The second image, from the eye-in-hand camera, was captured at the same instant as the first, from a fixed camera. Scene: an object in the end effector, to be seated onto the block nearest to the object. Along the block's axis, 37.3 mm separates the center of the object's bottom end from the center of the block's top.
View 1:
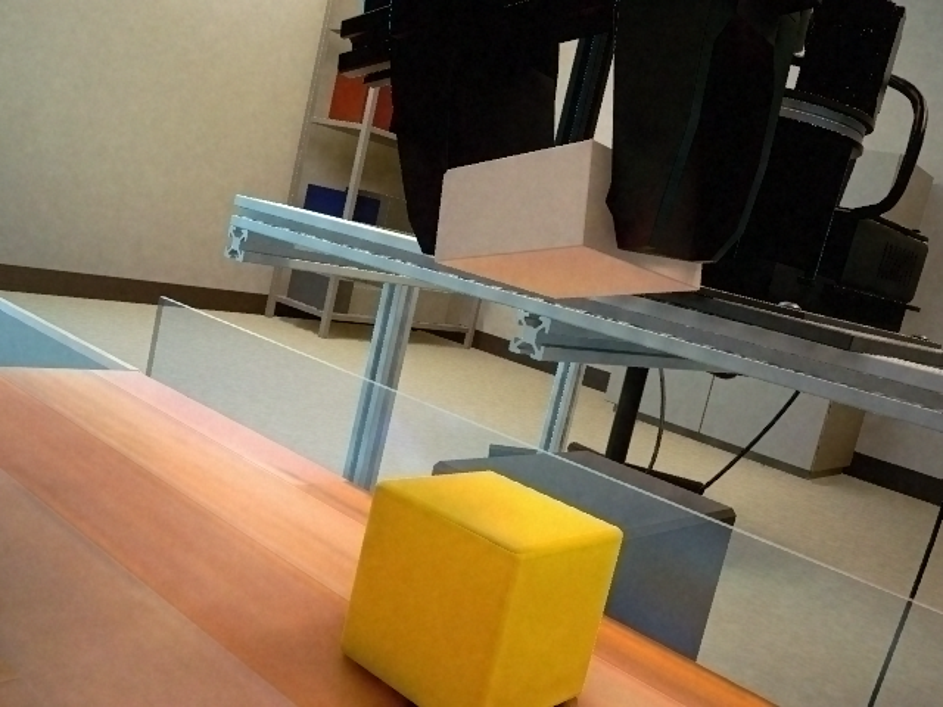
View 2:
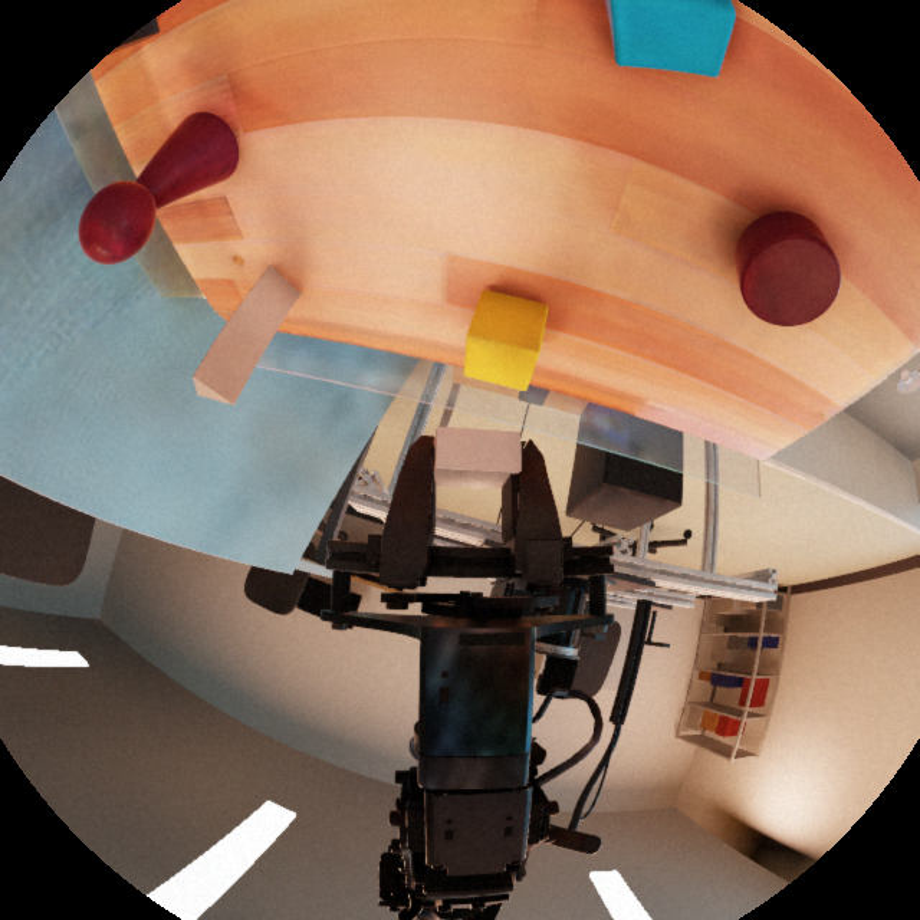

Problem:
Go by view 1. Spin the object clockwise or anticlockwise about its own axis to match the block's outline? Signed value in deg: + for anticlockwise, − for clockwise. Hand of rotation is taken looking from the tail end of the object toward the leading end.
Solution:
6
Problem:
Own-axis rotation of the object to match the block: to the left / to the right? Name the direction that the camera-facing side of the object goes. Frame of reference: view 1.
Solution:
right
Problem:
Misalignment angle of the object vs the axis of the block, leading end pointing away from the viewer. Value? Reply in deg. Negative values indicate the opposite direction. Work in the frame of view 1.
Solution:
-13
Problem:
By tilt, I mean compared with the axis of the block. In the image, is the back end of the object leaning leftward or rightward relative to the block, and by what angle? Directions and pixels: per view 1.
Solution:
Leftward, 8°
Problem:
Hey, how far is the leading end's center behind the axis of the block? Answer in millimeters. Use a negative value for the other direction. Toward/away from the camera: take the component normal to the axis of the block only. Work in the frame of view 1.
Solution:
-1.1
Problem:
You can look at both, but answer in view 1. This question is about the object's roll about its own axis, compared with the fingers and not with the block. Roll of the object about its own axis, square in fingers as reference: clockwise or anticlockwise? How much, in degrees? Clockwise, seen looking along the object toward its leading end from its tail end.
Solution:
clockwise, 6°
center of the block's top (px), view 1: [502, 504]
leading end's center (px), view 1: [566, 276]
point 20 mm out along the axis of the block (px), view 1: [531, 383]
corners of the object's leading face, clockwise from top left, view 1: [432, 262], [582, 245], [700, 290], [554, 298]
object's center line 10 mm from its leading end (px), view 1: [572, 212]
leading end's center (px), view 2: [472, 442]
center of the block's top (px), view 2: [498, 365]
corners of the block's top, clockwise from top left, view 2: [465, 334], [540, 353], [526, 393], [462, 377]
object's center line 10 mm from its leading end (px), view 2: [472, 468]
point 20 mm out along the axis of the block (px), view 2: [487, 404]
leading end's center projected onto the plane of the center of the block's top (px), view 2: [494, 364]
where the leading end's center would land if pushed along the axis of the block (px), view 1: [510, 508]
